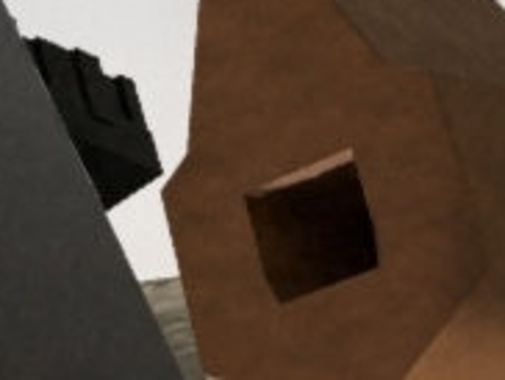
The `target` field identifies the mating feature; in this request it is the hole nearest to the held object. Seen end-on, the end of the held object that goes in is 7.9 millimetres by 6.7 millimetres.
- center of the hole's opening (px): [311, 228]
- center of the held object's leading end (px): [111, 158]
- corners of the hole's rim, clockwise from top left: [243, 194], [351, 148], [384, 265], [272, 307]
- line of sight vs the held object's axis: 46°
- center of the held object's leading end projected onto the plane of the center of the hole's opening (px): [324, 191]
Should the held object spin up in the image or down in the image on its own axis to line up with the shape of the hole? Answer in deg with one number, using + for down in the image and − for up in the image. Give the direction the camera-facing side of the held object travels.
+11
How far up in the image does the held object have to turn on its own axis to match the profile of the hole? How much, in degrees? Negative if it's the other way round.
-11
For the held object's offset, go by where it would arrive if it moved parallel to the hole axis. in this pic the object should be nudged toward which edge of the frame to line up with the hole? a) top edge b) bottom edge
b
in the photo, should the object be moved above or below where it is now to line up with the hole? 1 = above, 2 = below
2
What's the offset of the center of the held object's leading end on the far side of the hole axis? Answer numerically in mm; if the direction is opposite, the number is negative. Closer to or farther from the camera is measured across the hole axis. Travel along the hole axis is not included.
-0.6
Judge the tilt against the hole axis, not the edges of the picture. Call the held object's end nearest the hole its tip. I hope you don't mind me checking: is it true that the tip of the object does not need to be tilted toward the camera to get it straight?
Yes
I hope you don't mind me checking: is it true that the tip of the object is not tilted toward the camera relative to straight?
No
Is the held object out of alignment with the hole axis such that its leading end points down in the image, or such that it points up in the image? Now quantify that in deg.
11° down
